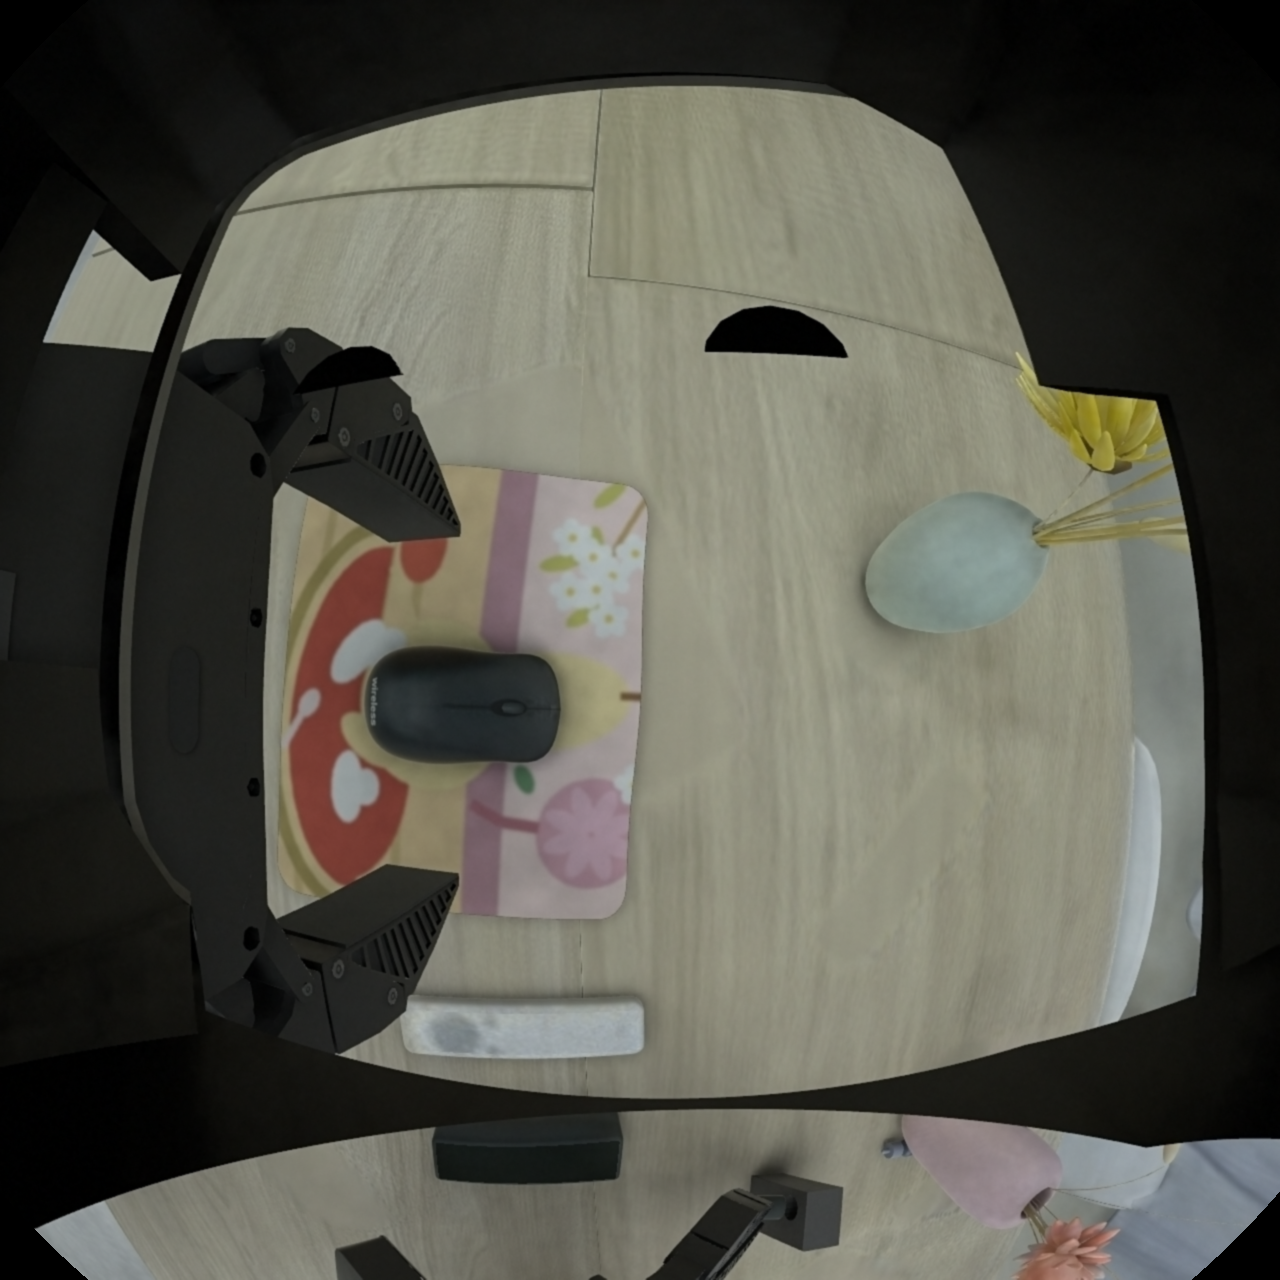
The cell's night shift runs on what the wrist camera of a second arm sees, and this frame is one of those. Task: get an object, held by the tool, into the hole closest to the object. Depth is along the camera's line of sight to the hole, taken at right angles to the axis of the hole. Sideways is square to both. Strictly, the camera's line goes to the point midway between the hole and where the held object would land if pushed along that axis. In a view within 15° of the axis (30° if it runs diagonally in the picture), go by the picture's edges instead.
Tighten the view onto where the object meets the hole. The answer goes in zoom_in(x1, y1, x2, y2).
zoom_in(740, 1170, 840, 1270)
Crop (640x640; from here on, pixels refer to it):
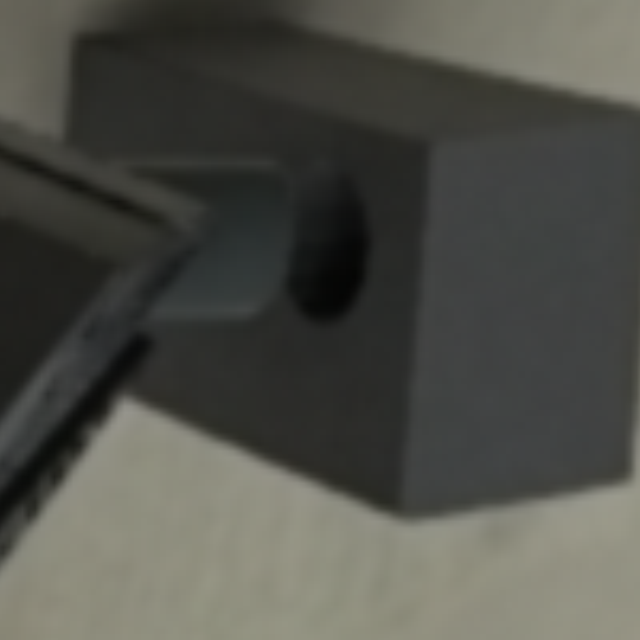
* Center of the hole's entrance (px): (323, 243)
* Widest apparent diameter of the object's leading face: 155 px
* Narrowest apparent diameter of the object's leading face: 56 px
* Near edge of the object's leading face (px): (298, 232)
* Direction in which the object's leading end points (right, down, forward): [0.98, 0.20, -0.09]
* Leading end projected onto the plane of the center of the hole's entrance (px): (333, 230)

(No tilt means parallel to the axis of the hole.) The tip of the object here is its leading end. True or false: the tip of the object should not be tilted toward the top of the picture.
False

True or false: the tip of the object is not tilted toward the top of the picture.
True

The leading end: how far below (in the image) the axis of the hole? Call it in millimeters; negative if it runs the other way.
-1

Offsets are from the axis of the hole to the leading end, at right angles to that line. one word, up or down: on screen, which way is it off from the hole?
up

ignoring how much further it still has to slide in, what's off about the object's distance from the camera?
it's too close

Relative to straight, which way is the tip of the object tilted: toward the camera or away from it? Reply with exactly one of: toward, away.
toward

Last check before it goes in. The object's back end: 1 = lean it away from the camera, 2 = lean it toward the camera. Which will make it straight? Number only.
2
